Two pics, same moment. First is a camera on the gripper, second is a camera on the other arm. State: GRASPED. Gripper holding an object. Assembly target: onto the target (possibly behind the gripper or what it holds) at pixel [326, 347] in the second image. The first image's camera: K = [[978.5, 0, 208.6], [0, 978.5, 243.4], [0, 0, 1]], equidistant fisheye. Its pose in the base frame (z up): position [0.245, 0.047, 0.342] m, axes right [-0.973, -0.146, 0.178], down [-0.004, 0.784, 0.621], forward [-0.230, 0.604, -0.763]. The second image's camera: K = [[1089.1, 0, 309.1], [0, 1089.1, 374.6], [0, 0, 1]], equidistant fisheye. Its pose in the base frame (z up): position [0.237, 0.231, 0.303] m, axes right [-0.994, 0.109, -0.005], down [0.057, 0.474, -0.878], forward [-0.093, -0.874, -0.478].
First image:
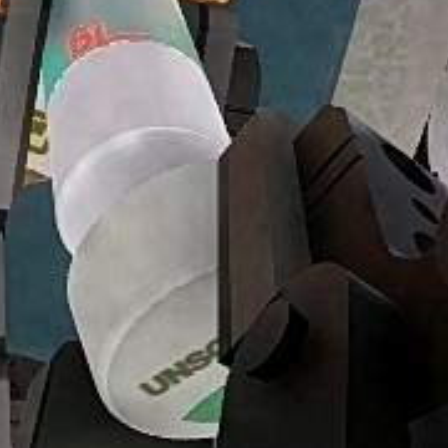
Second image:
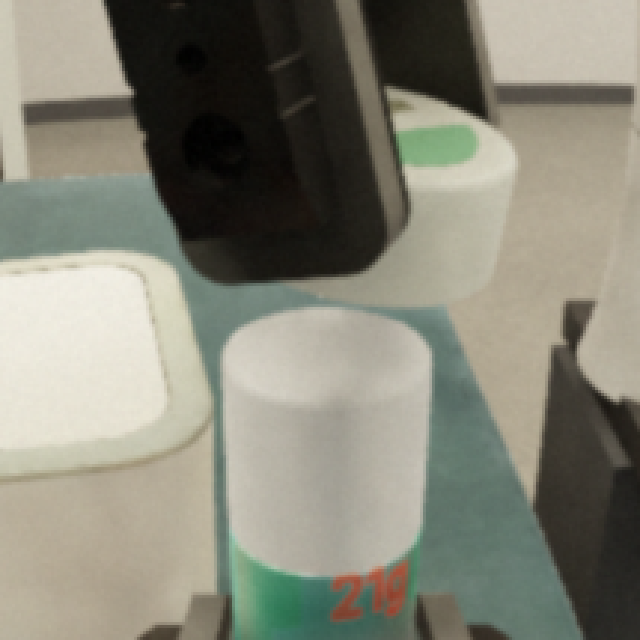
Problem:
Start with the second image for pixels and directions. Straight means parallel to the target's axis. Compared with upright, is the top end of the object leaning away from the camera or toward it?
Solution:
toward

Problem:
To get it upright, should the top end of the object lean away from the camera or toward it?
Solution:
away

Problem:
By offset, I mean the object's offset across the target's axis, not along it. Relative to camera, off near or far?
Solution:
Far

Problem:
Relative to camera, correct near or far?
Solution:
Near
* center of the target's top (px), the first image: [153, 214]
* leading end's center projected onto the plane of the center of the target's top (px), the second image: [355, 337]
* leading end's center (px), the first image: [201, 264]
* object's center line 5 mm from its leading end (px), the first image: [215, 295]

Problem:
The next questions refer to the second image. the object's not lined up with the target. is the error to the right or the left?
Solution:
to the right

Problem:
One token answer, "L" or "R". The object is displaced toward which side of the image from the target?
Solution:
R
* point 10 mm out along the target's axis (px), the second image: [327, 268]
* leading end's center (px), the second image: [356, 238]
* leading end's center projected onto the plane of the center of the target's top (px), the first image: [184, 200]
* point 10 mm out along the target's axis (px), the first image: [165, 265]
